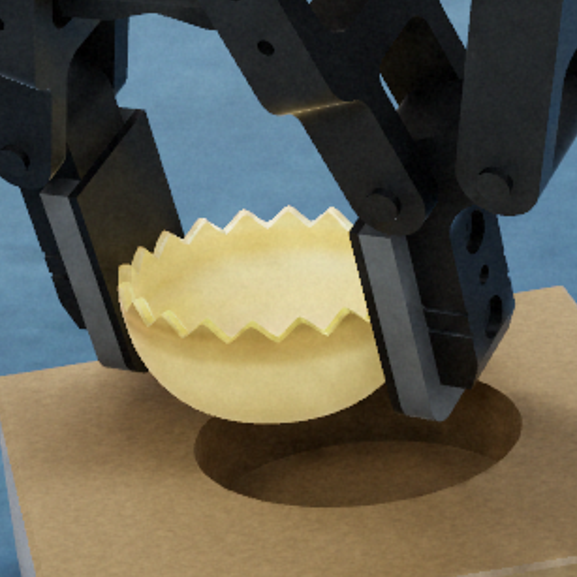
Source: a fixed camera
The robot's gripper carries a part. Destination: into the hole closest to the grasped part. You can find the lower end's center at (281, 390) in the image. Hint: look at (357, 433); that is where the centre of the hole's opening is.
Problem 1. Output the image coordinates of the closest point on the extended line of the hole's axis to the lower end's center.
(355, 416)

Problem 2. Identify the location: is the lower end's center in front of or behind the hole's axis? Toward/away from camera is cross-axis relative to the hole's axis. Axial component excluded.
Behind

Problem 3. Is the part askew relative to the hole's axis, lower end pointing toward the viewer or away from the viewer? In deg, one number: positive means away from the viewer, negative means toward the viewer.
+1.0

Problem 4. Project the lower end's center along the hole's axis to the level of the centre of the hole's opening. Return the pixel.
(283, 407)

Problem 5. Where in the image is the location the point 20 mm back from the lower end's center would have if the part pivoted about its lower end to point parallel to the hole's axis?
(268, 270)

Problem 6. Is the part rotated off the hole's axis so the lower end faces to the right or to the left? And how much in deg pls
Left, 1.5 deg

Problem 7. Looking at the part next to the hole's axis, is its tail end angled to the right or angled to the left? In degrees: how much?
Right, 1.5 deg

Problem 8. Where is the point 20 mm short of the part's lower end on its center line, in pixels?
(271, 270)
